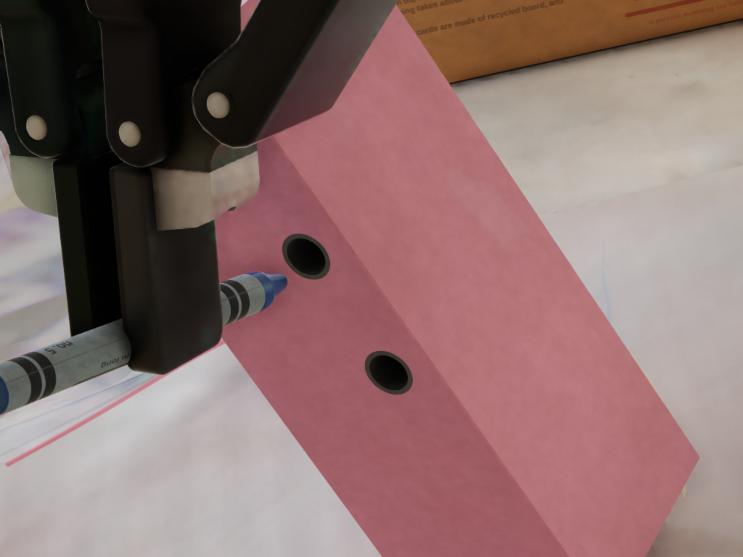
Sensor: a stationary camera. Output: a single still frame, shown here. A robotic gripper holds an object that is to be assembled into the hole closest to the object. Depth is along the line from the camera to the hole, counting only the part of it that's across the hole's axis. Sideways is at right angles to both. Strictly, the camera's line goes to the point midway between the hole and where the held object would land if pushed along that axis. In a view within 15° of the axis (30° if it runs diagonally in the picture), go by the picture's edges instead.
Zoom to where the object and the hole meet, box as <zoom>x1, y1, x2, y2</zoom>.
<zoom>170, 160, 380, 370</zoom>
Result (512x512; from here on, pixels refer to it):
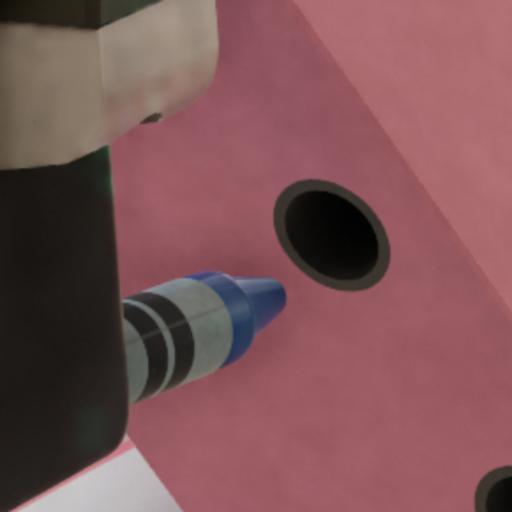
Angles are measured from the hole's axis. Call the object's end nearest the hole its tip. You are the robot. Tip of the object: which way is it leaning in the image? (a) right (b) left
a
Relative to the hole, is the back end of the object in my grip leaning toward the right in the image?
No
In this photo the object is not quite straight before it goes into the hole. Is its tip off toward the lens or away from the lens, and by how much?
Away from the lens, 15°
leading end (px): [275, 294]
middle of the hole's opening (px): [331, 235]
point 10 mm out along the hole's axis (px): [275, 300]
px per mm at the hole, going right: 12.0
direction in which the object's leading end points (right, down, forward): [0.49, -0.20, 0.85]
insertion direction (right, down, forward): [0.44, -0.54, 0.72]
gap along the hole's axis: 9 mm
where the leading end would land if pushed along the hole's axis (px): [329, 233]
